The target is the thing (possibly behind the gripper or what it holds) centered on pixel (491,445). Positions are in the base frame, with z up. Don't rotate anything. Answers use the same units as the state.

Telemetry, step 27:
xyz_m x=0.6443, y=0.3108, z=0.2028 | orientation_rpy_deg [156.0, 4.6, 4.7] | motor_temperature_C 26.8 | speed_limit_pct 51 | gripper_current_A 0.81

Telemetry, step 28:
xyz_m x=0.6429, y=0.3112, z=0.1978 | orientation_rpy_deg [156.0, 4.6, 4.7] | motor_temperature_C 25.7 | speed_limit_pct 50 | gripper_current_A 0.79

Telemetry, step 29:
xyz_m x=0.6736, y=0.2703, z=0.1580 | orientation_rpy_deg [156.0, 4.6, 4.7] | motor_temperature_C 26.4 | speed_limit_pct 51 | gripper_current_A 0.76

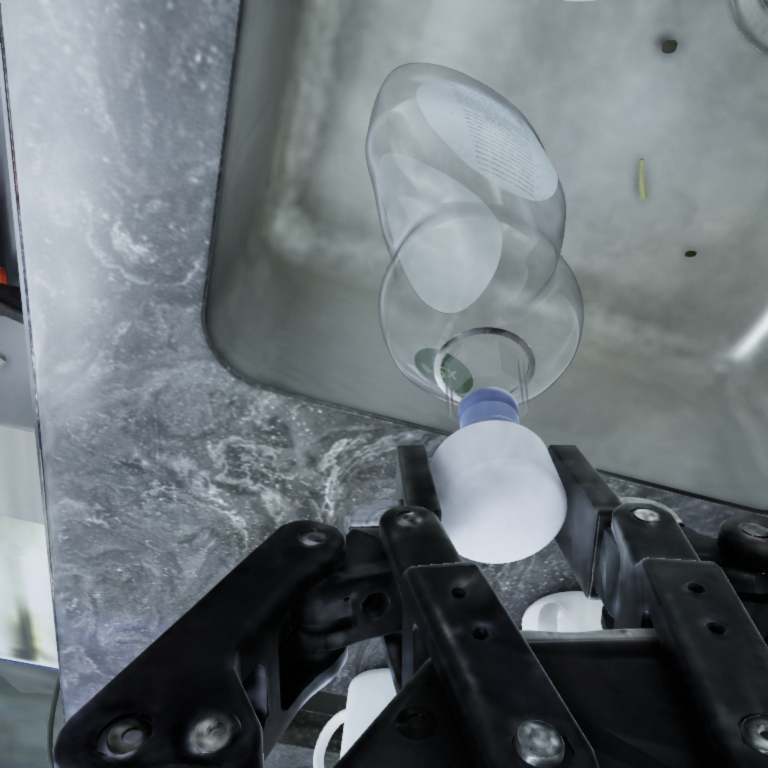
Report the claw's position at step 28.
x=0.6429, y=0.3112, z=0.1978
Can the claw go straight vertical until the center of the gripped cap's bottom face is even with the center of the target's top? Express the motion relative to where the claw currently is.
x=0.0000, y=0.0000, z=-0.0129
